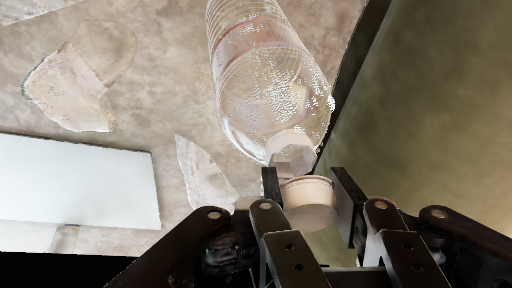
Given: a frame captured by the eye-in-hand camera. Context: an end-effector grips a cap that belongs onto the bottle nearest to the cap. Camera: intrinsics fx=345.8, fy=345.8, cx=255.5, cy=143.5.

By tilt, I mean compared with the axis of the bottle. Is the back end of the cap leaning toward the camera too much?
No

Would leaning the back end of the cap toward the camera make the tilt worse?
No

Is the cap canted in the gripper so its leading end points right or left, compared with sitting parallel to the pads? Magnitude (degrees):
Left, 4°

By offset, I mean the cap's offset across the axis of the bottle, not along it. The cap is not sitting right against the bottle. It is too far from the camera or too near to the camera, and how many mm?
Too far from the camera, by 11 mm.

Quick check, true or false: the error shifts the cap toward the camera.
False
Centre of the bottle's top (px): (292, 162)
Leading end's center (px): (303, 193)
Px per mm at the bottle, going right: 2.1
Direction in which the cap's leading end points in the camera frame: [-0.09, -0.74, 0.66]
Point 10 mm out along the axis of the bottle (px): (297, 177)
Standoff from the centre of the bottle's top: 11 mm
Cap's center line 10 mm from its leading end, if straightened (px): (309, 210)
